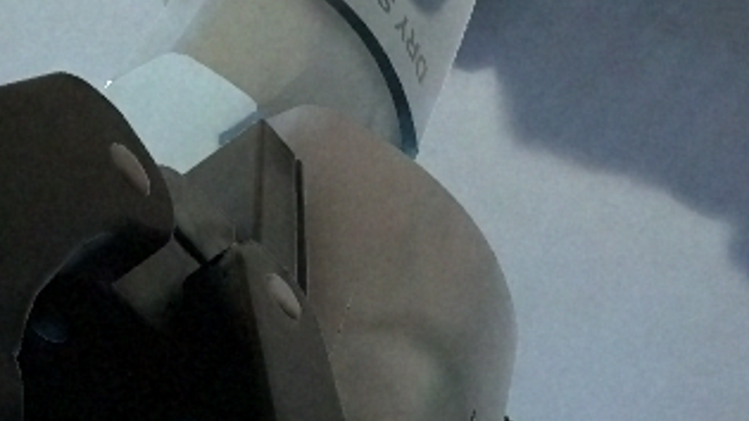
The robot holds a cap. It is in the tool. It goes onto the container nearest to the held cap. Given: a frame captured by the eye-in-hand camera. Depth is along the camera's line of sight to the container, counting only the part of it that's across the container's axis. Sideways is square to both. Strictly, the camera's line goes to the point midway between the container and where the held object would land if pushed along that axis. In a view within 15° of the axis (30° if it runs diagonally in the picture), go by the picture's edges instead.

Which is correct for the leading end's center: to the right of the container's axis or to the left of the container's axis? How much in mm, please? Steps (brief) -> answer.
Leading end at [369, 253], container at [228, 184]
Gap along the axis ≈ 6.6 mm
Pushed straight on, it lands at [382, 219]
Its miss has a component of 154.2 px to the right
Scale that way ≈ 7.71 px/mm
Offset = 154.2 / 7.71 = 20.0 mm
=> 20.0 mm right
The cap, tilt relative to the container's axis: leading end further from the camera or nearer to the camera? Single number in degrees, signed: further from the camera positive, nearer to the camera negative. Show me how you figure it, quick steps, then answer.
If it were straight, the cap would be seen about 44° from end-on
It's seen about 43° from end-on
Its tail end leans 44 - 43 = 1° nearer to the camera, so its leading end points further from the camera
=> 1
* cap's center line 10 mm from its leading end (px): [349, 307]
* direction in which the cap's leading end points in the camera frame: [0.21, -0.53, 0.82]
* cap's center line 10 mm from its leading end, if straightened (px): [348, 307]
